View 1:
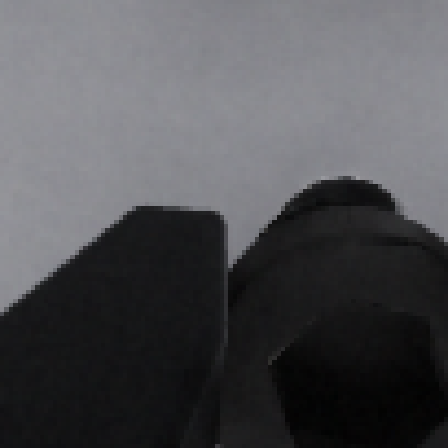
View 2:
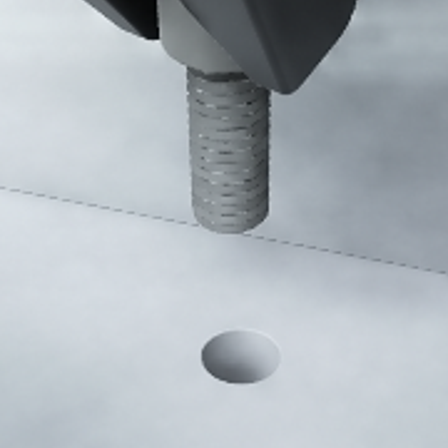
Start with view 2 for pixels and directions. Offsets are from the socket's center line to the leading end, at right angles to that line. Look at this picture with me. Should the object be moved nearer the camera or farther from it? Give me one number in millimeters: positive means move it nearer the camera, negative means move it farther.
+2.3 mm

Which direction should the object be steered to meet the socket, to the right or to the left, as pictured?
It should be steered to the right.

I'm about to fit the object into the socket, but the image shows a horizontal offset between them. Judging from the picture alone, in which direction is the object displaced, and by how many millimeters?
Left, 1.3 mm.

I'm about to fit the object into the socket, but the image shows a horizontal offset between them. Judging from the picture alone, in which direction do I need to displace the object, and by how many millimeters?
Right, 1.3 mm.
